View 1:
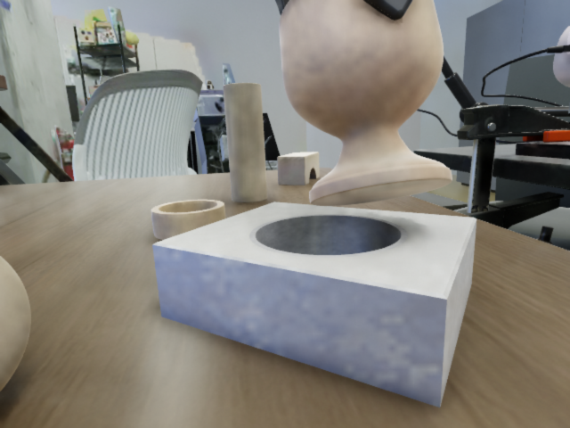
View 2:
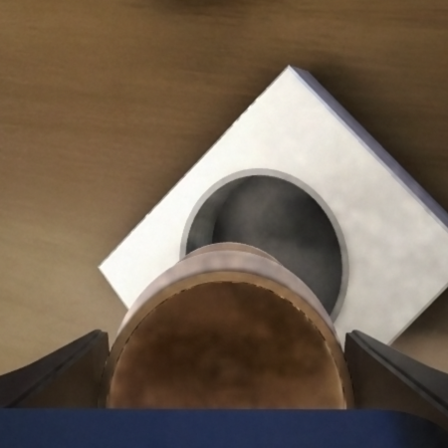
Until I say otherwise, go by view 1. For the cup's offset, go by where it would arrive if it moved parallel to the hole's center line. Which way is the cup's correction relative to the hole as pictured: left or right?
Left
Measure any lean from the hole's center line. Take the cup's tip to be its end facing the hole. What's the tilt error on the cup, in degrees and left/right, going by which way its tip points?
8° right
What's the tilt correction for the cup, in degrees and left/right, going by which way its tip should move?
8° left
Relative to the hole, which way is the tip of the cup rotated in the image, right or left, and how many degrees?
Right, 8 degrees
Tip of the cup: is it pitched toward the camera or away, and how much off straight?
Toward, 17°
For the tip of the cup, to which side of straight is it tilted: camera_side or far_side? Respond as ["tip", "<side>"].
["tip", "camera_side"]
